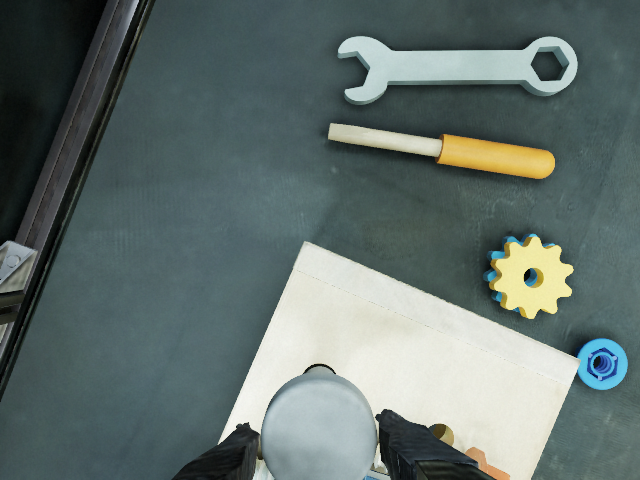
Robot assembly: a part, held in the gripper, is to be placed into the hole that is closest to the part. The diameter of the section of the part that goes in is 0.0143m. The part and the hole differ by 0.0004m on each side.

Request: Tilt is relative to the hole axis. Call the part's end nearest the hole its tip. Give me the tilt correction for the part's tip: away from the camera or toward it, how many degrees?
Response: Toward the camera, 2°
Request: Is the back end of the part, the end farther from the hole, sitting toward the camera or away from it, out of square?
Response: Toward the camera
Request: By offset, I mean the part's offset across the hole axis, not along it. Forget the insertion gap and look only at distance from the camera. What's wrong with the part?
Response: Too close to the camera.
